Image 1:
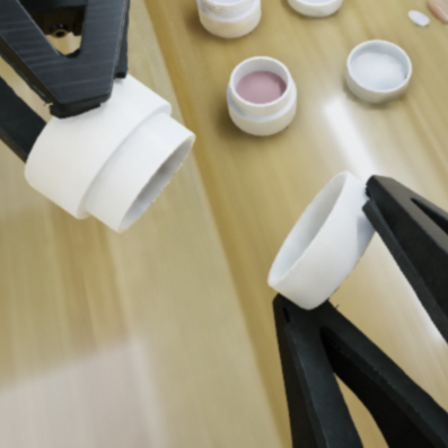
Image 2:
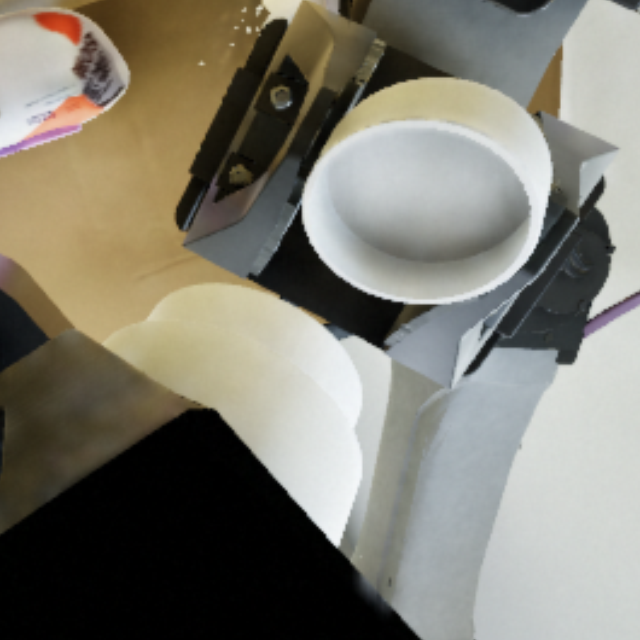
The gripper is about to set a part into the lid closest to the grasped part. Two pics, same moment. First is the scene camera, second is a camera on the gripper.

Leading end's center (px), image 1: [158, 183]
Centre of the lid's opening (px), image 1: [307, 225]
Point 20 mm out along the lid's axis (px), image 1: [240, 179]
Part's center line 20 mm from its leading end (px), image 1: [89, 134]
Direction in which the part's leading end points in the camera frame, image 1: [0.81, 0.58, 0.02]
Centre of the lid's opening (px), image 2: [410, 223]
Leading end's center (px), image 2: [246, 374]
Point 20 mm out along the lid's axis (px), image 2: [374, 317]
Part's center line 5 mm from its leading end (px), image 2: [231, 402]
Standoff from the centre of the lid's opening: 35 mm
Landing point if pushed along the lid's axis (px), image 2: [331, 204]
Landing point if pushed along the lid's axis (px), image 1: [278, 265]
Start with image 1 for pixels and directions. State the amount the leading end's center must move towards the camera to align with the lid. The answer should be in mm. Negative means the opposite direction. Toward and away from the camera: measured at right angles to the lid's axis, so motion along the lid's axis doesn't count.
2
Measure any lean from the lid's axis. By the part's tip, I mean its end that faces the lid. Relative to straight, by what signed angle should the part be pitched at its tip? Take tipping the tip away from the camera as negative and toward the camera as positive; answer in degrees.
-5°
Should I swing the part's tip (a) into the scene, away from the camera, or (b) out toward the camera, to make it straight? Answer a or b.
a
